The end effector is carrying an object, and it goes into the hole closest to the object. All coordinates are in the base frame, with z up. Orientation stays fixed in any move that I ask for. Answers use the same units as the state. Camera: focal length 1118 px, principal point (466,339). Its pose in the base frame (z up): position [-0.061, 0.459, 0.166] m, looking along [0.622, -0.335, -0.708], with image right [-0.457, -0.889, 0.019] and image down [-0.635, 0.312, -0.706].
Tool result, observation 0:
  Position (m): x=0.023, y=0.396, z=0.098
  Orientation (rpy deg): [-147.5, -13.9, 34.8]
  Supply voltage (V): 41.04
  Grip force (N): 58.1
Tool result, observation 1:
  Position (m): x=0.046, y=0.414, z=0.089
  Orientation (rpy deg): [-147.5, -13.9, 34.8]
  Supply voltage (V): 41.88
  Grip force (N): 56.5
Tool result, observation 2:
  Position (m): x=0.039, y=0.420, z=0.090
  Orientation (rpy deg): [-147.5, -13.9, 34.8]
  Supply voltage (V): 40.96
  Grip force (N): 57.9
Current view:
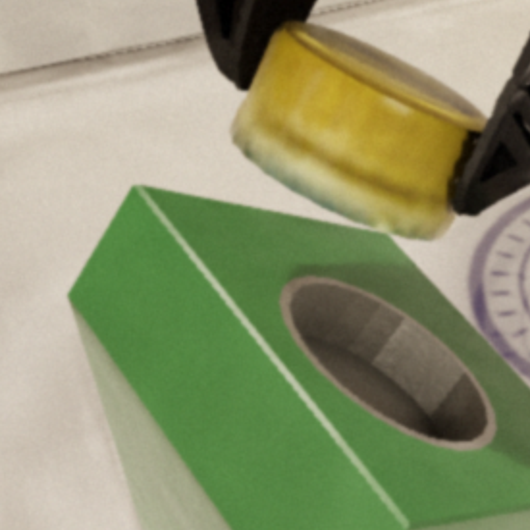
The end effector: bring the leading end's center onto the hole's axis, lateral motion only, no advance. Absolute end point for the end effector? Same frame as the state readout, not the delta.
x=0.026, y=0.411, z=0.083

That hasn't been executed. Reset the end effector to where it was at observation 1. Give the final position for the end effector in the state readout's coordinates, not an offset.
x=0.046, y=0.414, z=0.089
